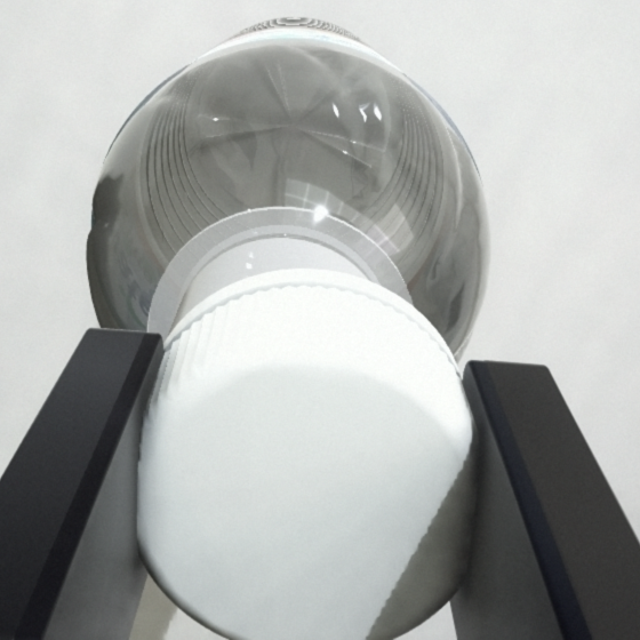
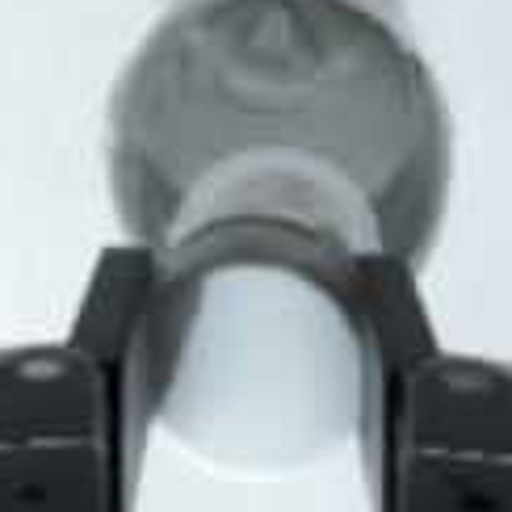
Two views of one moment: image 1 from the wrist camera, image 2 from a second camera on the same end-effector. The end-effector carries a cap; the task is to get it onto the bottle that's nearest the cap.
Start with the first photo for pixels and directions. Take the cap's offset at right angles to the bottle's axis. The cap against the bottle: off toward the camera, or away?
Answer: toward the camera

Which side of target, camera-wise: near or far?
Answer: Near.

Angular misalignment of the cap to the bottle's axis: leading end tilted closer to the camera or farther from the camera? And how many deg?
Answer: closer, 3°

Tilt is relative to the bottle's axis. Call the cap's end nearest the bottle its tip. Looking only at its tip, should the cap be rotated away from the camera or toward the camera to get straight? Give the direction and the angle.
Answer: Away from the camera, 3°
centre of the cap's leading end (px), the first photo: (303, 418)
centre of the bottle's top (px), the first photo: (281, 341)
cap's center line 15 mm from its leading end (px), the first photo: (305, 515)
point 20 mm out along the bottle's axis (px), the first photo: (277, 420)
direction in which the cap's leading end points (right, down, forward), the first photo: [0.06, -0.28, 0.96]
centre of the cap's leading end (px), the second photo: (255, 320)
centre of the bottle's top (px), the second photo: (275, 251)
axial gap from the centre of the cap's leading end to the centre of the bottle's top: 20 mm
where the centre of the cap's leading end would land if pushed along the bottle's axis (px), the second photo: (258, 255)
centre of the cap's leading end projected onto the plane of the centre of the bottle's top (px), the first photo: (302, 337)

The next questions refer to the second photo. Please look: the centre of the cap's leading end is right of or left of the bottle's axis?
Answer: left

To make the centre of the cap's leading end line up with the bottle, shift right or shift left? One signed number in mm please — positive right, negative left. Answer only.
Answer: 2
